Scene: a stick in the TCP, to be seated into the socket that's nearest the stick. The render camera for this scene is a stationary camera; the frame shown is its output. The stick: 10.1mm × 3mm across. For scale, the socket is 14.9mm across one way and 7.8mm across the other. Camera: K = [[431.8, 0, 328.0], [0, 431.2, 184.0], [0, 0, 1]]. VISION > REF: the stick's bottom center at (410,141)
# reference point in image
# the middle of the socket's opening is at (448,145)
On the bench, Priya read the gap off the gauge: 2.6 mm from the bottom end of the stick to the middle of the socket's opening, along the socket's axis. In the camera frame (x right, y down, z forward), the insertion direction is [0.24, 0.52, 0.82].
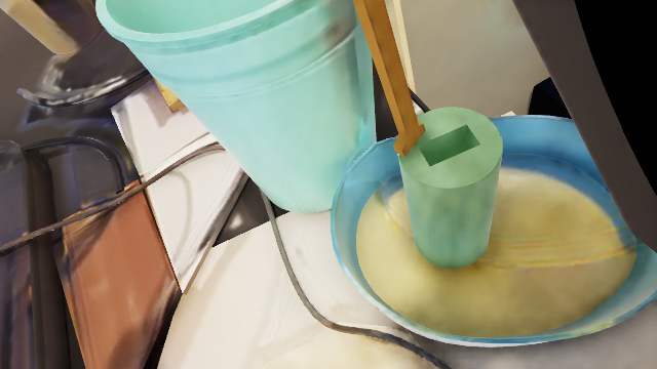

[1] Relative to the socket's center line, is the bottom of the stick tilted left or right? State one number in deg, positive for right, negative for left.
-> +5.7
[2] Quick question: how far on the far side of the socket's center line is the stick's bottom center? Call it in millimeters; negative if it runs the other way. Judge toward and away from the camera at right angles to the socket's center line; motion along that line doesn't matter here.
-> 0
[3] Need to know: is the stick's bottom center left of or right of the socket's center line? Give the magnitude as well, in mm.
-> left, 10 mm
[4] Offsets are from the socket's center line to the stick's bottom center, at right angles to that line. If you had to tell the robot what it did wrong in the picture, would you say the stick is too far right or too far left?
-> I'd say it's too far left.
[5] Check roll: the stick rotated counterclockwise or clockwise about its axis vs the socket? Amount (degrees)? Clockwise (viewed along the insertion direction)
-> counterclockwise, 29.0°
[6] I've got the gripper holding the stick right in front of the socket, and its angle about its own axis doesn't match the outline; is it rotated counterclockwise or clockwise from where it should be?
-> It's rotated 29.0° counterclockwise from where it should be.
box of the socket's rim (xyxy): [416, 124, 481, 166]
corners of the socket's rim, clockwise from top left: (416,146), (466,124), (481,144), (429,166)
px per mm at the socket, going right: 3.8
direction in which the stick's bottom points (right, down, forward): [0.34, 0.50, 0.80]
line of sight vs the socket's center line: 36.0°
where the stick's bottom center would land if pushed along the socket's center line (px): (411,147)
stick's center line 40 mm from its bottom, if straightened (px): (393,20)
